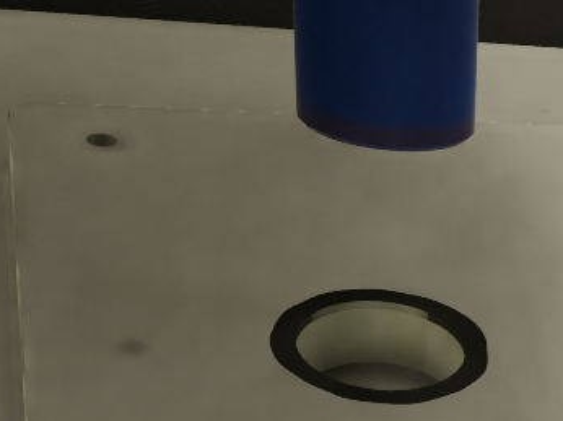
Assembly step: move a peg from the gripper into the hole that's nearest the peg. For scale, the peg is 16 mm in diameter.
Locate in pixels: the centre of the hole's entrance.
[382, 344]

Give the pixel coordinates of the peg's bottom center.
[387, 125]

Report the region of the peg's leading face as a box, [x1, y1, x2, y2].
[297, 98, 474, 153]

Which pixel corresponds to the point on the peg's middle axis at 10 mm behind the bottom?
[387, 13]

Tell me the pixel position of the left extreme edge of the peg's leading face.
[296, 116]

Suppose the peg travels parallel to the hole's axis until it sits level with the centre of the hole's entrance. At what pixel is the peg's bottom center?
[380, 344]

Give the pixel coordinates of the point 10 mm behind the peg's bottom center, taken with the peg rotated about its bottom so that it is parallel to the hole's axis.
[390, 18]

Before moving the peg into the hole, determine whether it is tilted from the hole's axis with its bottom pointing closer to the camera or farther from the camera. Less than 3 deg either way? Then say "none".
Closer

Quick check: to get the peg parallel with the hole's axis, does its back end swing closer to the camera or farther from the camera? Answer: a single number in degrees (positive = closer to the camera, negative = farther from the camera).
8

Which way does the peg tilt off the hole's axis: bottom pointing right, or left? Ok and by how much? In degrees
Right, 2 deg

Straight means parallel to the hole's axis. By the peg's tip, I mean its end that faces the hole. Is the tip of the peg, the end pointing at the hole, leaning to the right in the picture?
Yes

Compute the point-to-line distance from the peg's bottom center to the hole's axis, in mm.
0.1 mm
